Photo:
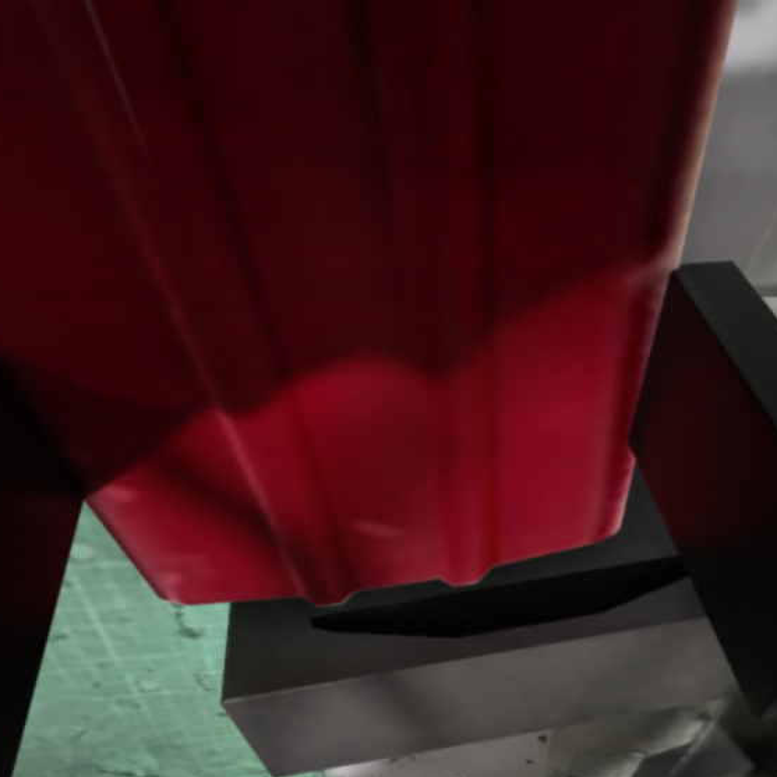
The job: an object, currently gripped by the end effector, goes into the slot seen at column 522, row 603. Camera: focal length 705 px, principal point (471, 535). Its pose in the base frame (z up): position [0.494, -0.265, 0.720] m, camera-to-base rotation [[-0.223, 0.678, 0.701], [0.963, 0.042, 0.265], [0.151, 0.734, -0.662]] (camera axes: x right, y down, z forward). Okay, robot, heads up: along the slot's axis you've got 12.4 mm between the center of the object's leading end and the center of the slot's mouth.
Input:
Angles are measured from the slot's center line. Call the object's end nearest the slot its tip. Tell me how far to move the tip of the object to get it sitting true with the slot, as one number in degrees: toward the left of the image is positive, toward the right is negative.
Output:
-2°
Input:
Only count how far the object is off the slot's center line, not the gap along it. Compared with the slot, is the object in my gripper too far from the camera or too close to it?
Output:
It's too close to the camera.
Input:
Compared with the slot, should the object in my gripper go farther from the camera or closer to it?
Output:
It should go farther from the camera.
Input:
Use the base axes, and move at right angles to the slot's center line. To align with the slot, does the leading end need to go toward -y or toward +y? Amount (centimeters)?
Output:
1.66 cm +y
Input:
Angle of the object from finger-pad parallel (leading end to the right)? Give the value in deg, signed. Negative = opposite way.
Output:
3
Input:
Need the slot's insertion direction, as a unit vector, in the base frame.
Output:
[0.95, 0.30, 0.00]
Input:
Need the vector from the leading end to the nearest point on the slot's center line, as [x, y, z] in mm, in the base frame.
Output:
[-5.2, 16.6, -1.5]
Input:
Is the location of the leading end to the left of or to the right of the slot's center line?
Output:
Left
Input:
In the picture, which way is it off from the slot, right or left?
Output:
left
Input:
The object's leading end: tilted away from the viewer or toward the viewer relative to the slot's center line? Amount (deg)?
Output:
6° away
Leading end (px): (397, 580)
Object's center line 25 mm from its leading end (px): (368, 454)
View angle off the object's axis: 33°
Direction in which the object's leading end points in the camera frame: [0.04, 0.59, 0.81]
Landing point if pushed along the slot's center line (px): (410, 631)
